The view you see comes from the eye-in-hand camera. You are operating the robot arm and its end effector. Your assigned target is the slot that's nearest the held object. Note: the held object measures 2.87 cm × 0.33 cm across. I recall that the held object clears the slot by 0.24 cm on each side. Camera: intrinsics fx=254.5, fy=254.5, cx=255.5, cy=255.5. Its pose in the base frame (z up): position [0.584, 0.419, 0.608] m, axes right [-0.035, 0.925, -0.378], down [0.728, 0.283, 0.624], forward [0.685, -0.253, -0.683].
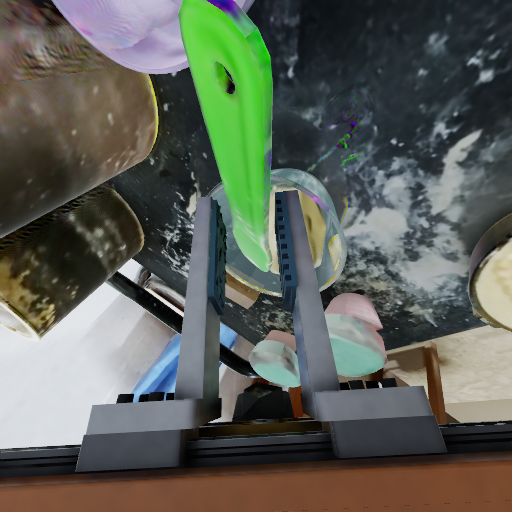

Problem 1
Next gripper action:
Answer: Tilt the held object's rear end 10° right and 2° up in the image, pivoting on its leading end. Twist it 12° counterclockwise, as seen from its rear end. Move the held object 10.8 mm left. Then guide it straight in.

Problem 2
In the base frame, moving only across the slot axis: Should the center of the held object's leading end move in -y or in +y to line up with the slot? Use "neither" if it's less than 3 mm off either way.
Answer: -y

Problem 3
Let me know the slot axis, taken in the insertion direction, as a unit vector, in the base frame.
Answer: [0.87, -0.28, -0.40]

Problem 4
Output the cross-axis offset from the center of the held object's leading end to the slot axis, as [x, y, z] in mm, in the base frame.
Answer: [-0.3, -9.2, 5.8]

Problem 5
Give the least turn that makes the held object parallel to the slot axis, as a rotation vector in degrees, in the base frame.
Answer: [-5, -5, -7]

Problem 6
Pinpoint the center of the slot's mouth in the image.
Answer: x=235, y=278

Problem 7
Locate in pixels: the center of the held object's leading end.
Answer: x=254, y=262

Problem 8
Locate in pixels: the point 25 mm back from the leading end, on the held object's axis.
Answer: x=253, y=252

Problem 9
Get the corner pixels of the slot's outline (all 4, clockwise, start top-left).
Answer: x=221, y=265, x=253, y=284, x=249, y=292, x=216, y=273

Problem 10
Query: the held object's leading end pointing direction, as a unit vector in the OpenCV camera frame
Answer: [0.03, 0.27, 0.96]

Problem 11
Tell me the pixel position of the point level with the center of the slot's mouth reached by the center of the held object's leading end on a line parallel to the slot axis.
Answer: x=247, y=277

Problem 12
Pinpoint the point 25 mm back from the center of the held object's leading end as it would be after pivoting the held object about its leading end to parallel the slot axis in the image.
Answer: x=260, y=251

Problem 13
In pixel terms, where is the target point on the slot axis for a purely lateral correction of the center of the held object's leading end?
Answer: x=239, y=263
